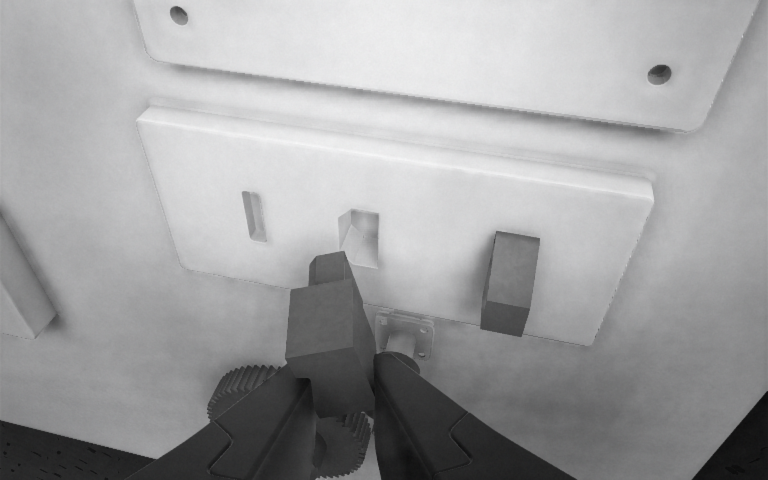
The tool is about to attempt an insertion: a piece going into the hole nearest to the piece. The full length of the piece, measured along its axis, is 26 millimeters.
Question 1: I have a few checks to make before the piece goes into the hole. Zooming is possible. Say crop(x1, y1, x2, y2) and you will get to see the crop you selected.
crop(190, 150, 510, 470)
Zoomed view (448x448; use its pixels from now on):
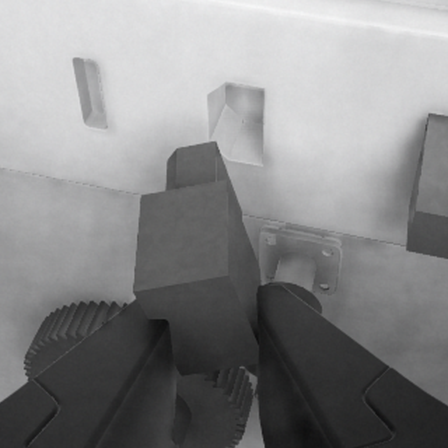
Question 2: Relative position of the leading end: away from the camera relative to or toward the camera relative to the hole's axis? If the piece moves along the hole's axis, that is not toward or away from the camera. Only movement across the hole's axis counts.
Toward
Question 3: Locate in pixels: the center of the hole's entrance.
(237, 125)
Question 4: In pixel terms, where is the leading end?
(204, 182)
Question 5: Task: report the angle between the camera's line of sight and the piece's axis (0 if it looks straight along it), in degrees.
47
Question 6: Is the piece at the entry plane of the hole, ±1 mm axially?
No
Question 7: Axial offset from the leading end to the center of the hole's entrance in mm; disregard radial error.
20.1 mm
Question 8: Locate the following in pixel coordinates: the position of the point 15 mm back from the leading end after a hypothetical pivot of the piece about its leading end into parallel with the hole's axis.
(173, 258)
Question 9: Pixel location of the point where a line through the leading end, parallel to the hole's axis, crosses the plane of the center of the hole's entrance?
(238, 99)
